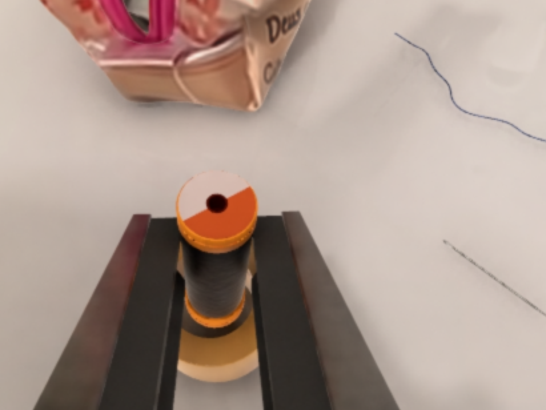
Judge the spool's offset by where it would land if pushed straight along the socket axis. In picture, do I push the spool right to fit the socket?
No
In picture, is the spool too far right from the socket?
Yes
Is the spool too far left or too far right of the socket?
right
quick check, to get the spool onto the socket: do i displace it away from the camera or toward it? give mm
away from the camera, 4 mm
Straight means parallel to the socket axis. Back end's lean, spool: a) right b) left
a
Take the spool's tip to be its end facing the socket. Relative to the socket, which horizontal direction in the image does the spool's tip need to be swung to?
Right
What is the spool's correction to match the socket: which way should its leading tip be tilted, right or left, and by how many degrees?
Right, 5 degrees
